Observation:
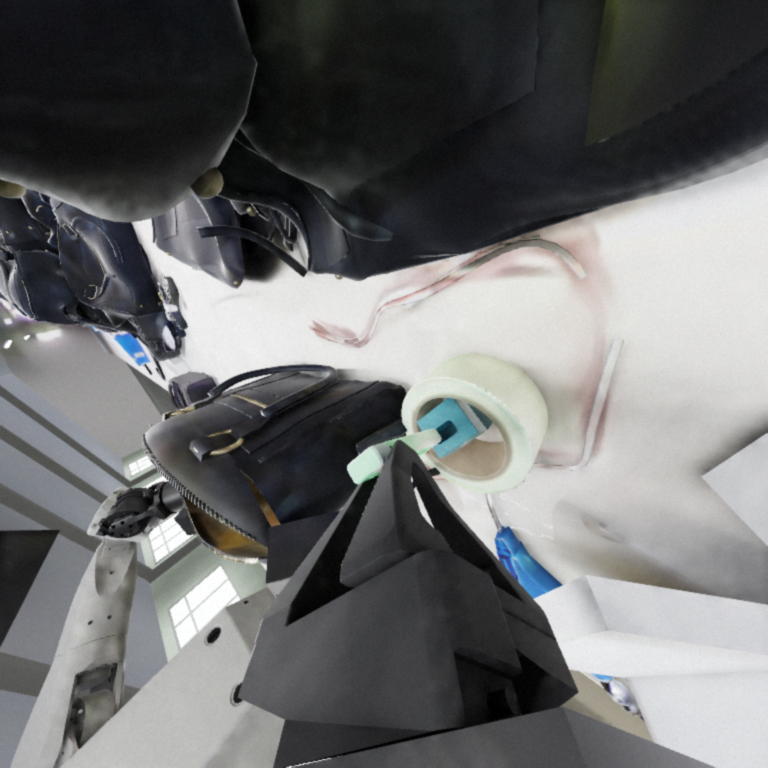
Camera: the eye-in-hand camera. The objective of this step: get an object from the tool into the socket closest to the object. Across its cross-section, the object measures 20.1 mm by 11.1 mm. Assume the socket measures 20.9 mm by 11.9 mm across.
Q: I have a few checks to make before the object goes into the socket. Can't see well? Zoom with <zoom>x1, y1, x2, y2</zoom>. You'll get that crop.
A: <zoom>390, 400, 490, 500</zoom>
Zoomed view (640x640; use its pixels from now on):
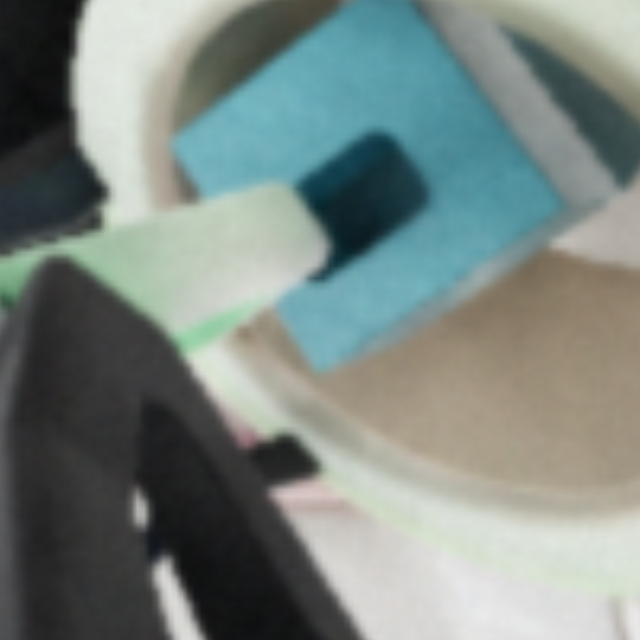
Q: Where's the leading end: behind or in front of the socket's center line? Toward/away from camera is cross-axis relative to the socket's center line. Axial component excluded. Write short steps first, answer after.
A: Leading end at (247, 260), socket at (345, 206)
Gap along the axis ≈ 21.0 mm
Pushed straight in, it lands at (310, 247)
Its miss has a component of 42.6 px away from the viewer
Scale that way ≈ 7.48 px/mm
Offset = 42.6 / 7.48 = 5.7 mm
So: behind
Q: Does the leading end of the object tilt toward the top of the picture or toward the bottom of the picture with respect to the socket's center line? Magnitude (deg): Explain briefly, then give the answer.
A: Leading end at (247, 260)
30 mm back along its center line: (146, 299)
If it were straight, that would be at (132, 283)
The difference has a component of 17.8 px toward the bottom of the picture
At about 10.17 px/mm, that's 17.8 / 10.17 = 1.8 mm
Its tail end leans asin(1.8 / 30) = 3° that way, so its leading end points toward the top of the picture
So: up, 3°
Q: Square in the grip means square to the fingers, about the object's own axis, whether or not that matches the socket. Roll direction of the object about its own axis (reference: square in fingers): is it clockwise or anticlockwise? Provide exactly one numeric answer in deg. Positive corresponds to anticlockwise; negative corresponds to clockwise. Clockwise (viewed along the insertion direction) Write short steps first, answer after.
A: Across its leading end, its midline runs from (219, 220) to (275, 300)
Square in the fingers, that would run from (219, 220) to (275, 300)
So it's rolled about 0°
So: 0
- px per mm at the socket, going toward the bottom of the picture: 8.1
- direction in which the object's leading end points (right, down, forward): [0.49, 0.06, 0.87]
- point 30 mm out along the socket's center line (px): (254, 221)
